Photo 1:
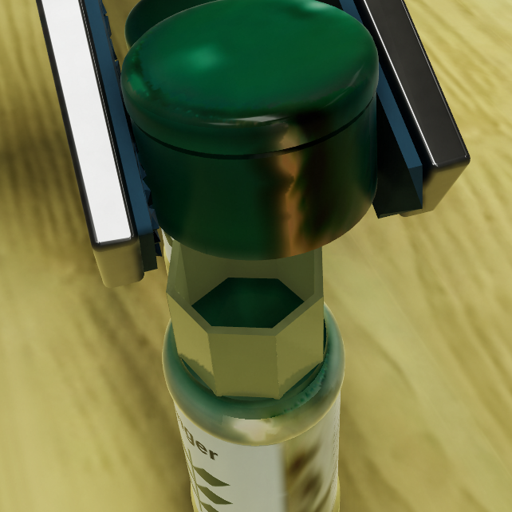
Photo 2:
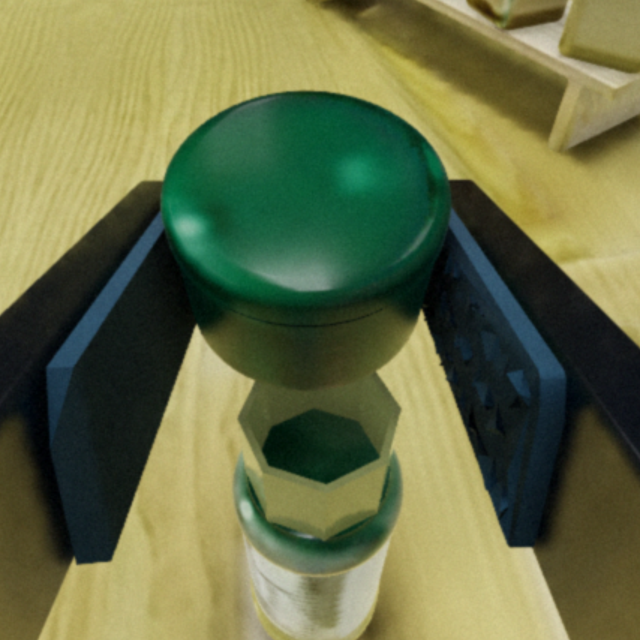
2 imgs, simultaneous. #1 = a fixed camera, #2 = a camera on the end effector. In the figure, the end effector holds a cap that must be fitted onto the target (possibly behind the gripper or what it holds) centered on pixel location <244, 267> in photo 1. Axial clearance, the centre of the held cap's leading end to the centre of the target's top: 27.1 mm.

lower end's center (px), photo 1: (259, 181)
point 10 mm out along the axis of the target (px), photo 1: (241, 231)
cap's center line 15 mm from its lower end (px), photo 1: (250, 98)
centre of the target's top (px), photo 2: (320, 412)
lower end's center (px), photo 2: (307, 285)
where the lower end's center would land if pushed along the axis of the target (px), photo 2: (307, 386)
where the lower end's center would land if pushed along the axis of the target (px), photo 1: (266, 289)

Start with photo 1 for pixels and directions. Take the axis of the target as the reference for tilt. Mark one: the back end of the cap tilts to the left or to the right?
left

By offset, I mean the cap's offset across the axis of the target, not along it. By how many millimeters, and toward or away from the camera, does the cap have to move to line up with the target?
4.7 mm away from the camera.

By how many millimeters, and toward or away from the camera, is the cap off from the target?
4.7 mm toward the camera.

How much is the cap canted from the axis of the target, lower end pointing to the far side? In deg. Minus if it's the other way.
-8.6

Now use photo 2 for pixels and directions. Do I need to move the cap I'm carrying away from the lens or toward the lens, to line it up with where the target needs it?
I need to move it toward the lens.
